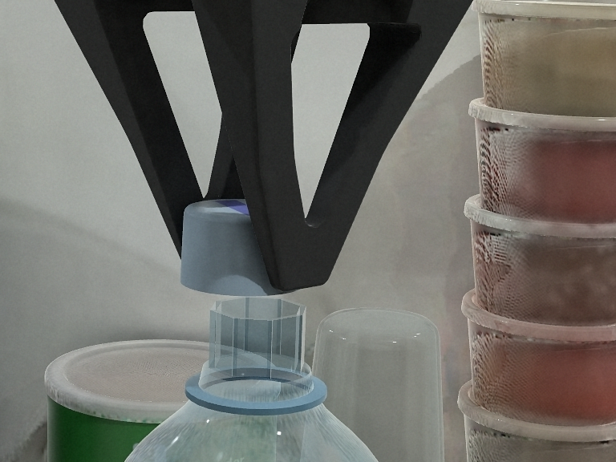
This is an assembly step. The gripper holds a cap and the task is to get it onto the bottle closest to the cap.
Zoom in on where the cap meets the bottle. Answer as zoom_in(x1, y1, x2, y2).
zoom_in(100, 130, 350, 380)
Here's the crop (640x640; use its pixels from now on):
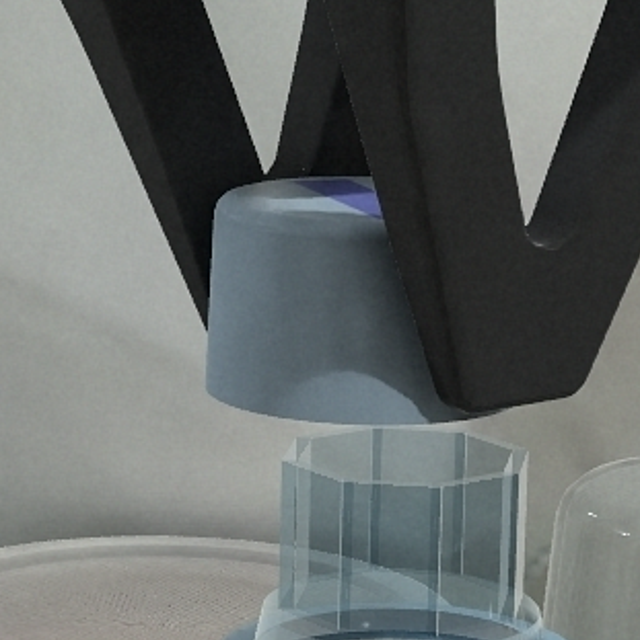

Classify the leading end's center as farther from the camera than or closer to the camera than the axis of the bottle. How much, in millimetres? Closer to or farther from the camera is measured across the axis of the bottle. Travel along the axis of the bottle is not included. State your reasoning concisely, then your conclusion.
Leading end at (364, 389), bottle at (406, 454)
Gap along the axis ≈ 5.4 mm
Pushed straight on, it lands at (363, 448)
Its miss has a component of 5.7 px farther from the camera
Scale that way ≈ 2.8 px/mm
Offset = 5.7 / 2.8 = 2.0 mm
Answer: farther, 2.0 mm

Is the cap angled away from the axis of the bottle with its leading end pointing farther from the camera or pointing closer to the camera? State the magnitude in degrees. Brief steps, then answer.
If it were straight, the cap would be seen about 76° from end-on
It's seen about 78° from end-on
Its tail end leans 78 - 76 = 2° farther from the camera, so its leading end points closer to the camera
Answer: closer, 2°

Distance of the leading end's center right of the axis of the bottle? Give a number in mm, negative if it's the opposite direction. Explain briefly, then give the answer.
Leading end at (364, 389), bottle at (406, 454)
Gap along the axis ≈ 5.4 mm
Pushed straight on, it lands at (363, 448)
Its miss has a component of 42.9 px left
Scale that way ≈ 11.15 px/mm
Offset = 42.9 / 11.15 = 3.8 mm
Answer: -3.8
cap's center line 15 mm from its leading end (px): (369, 225)
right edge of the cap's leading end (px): (524, 394)
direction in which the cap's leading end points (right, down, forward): [-0.04, 0.98, 0.18]
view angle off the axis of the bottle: 75°
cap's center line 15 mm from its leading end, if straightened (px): (369, 226)
